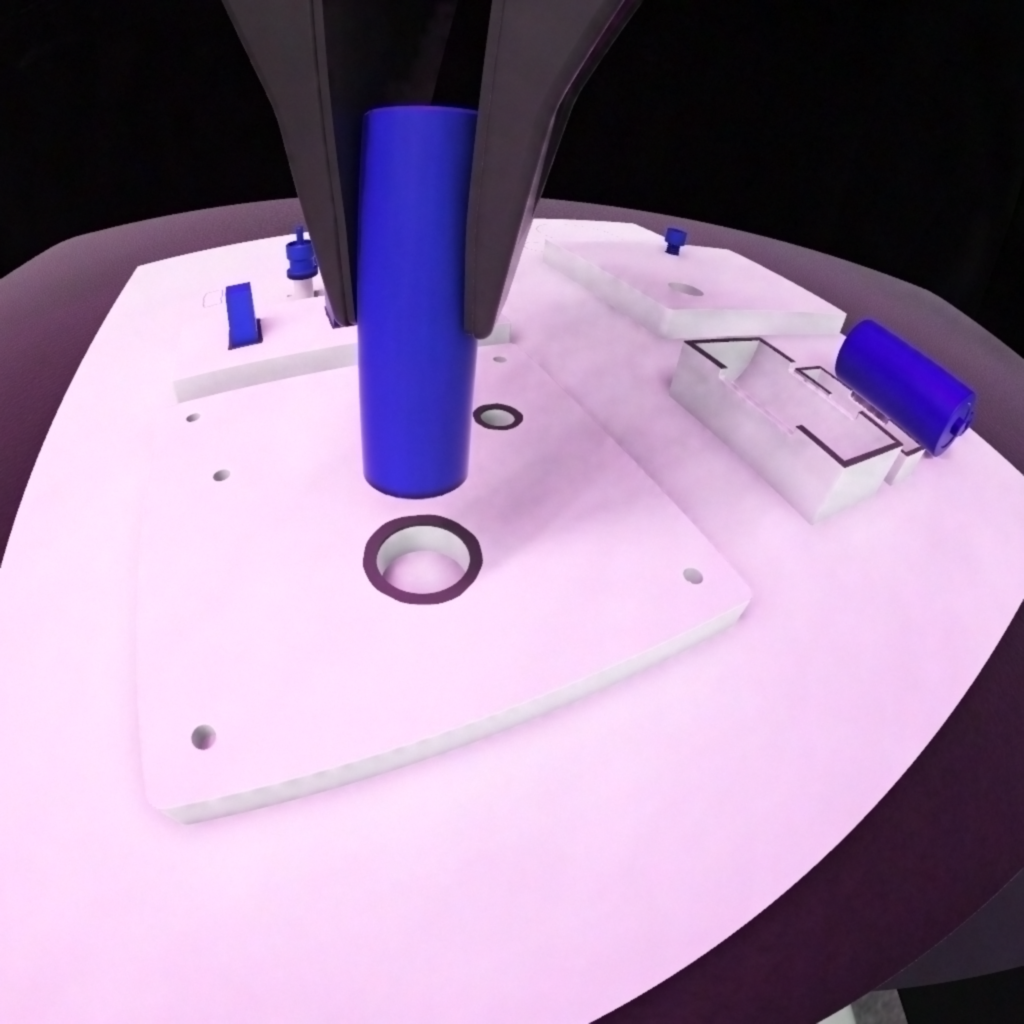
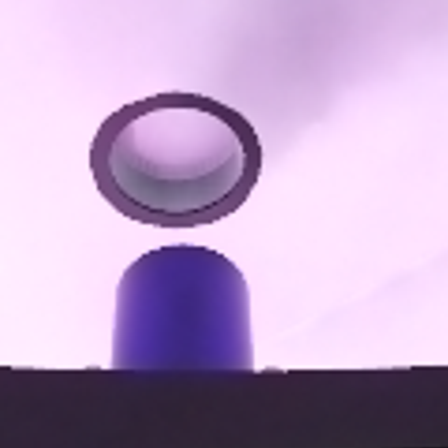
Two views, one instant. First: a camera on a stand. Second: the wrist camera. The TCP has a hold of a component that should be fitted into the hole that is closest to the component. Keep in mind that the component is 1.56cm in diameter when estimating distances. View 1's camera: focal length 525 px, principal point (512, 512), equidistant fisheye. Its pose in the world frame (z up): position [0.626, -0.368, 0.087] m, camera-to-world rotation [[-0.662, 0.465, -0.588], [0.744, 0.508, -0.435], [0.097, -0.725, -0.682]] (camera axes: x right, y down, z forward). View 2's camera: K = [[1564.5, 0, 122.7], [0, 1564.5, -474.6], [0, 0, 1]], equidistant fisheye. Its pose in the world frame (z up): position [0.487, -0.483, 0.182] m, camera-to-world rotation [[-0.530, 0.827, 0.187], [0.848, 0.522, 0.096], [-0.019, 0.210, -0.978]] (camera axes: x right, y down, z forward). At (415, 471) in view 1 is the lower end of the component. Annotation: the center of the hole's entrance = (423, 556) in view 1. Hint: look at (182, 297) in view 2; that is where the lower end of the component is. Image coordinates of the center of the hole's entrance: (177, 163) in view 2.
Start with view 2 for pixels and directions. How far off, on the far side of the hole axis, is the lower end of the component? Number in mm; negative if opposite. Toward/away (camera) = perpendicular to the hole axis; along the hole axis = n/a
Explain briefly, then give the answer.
View 2: leading end at (182, 297), hole at (177, 163)
View 1: leading end at (415, 471), hole at (423, 556)
Let g be the gap along the axis, d the offset away from view 2's camera, and s the offset to the right in view 2
s ≈ 0.3 mm
In view 2 it looks 16.1 mm out along the axis: 0.58 g + 0.81 d = 16.1
In view 1 it looks 12.5 mm out along the axis: 0.66 g - 0.72 d - 0.21 s = 12.5
Solving: g = 22.9 mm, d = 3.5 mm
=> 3.5
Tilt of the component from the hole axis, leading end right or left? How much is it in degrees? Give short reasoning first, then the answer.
Leading end at (182, 297)
10 mm back along its center line: (182, 344)
If it were straight, that would be at (183, 353)
The difference has a component of 1.1 px left
At about 9.09 px/mm, that's 1.1 / 9.09 = 0.1 mm
Its rear end leans asin(0.1 / 10) = 1° that way, so its leading end points right
=> right, 1°
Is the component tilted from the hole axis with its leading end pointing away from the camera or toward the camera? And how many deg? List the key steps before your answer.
If it were straight, the component would be seen about 40° from end-on
It's seen about 33° from end-on
Its rear end leans 40 - 33 = 7° toward the camera, so its leading end points away from the camera
=> away, 7°
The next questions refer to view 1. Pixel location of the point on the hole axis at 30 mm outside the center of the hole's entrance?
(419, 416)
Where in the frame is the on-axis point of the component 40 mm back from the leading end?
(425, 185)
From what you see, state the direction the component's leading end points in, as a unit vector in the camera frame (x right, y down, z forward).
[-0.10, 0.80, 0.59]
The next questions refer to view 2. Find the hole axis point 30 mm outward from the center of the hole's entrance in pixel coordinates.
(179, 314)
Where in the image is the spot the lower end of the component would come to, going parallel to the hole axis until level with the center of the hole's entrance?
(180, 185)
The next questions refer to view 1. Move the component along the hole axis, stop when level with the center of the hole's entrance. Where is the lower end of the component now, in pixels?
(419, 571)
